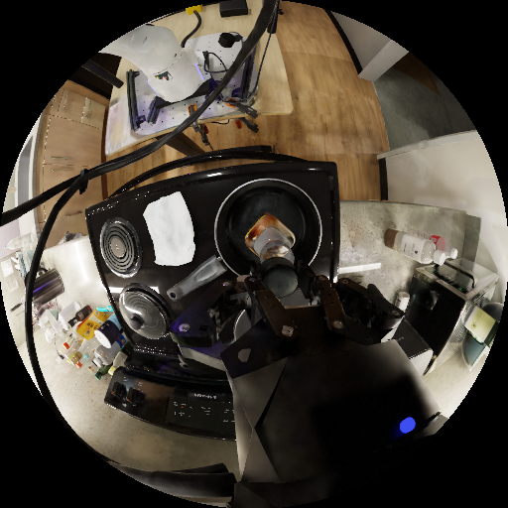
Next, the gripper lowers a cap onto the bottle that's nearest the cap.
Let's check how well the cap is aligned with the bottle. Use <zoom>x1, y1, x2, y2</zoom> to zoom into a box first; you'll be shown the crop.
<zoom>240, 220, 340, 320</zoom>
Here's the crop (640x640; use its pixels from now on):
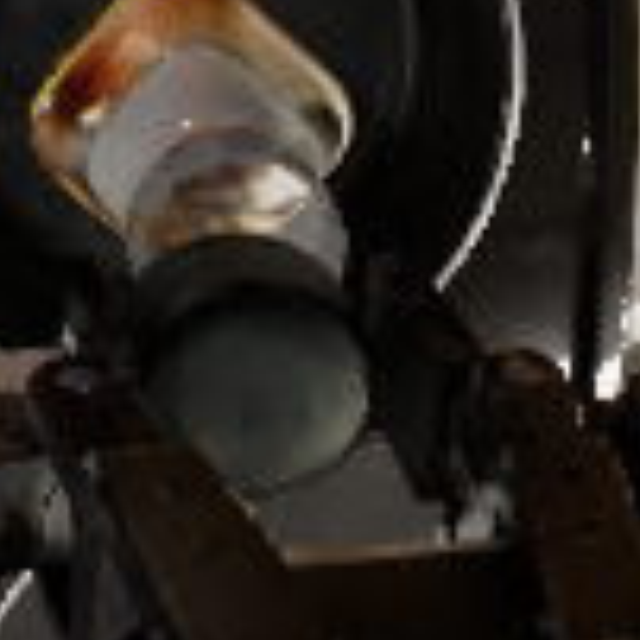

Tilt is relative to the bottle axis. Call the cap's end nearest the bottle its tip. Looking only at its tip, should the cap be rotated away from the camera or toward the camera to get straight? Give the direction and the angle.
Away from the camera, 5°

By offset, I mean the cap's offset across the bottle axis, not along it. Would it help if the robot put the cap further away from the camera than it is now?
No

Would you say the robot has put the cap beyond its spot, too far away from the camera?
Yes
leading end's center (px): (235, 340)
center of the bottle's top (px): (241, 256)
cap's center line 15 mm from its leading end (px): (248, 388)
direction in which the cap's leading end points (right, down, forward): [-0.01, -0.37, 0.93]
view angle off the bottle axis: 20°

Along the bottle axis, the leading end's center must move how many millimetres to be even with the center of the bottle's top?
Hard to tell at this size: roughly 1 to 19 mm. A closer look would settle it.
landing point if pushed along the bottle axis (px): (232, 328)
